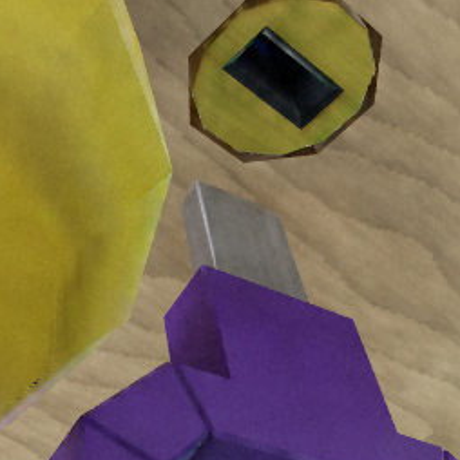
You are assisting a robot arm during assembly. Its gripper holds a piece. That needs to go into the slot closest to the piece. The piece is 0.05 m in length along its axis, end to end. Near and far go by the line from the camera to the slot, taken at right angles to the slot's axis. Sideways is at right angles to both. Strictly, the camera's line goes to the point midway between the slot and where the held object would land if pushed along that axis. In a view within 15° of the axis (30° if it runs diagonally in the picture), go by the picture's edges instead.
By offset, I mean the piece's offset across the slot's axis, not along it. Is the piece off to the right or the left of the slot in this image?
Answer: The left

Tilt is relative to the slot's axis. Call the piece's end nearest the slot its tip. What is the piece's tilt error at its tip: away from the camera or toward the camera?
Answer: The tip is off by 4° away from the camera.

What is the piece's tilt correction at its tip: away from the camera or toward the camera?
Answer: The tip needs 4° toward the camera.

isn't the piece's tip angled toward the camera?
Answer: no

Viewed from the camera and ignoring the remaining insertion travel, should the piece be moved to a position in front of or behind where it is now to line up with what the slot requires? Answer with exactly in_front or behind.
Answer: in_front

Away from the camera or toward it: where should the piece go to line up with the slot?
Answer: Toward it

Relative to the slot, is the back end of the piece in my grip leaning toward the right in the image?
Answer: No

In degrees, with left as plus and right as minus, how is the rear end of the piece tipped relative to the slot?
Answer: +2°

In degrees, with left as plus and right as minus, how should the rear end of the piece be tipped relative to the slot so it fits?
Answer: -2°

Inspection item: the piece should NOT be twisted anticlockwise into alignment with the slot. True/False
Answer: True

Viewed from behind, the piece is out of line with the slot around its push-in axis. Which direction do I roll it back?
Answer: Clockwise

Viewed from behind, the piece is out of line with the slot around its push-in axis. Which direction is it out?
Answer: Counterclockwise
